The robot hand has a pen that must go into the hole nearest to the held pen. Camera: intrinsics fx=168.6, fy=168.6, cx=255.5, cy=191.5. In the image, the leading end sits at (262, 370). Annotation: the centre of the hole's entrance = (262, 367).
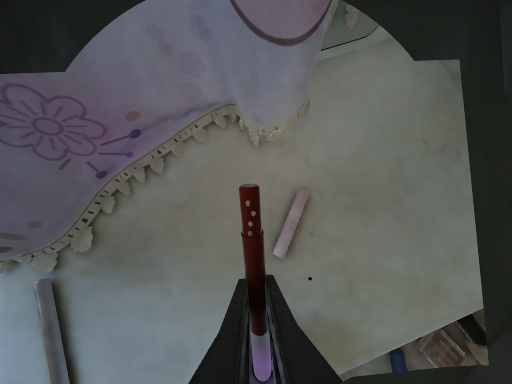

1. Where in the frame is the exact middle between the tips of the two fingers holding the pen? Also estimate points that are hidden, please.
(256, 283)

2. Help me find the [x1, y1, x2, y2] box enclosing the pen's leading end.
[254, 359, 271, 382]

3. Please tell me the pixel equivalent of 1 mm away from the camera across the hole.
1.9

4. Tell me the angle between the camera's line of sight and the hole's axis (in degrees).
23

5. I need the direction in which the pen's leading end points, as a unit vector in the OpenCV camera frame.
[0.06, 0.96, 0.28]

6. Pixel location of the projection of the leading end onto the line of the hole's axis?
(262, 364)

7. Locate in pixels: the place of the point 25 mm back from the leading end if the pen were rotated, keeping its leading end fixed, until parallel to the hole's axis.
(260, 348)

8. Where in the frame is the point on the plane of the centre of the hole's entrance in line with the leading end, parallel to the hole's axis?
(262, 373)

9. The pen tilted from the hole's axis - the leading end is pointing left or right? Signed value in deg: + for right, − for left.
-1

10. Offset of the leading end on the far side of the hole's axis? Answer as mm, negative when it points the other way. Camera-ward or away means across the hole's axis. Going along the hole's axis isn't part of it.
-3

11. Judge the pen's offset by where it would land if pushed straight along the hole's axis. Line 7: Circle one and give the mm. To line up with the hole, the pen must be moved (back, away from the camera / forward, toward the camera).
Back, away from the camera, 3 mm

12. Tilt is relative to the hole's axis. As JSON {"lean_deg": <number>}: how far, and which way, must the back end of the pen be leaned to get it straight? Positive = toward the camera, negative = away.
{"lean_deg": 4}

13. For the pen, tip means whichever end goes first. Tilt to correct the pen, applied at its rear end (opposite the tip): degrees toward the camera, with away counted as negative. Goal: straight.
4°
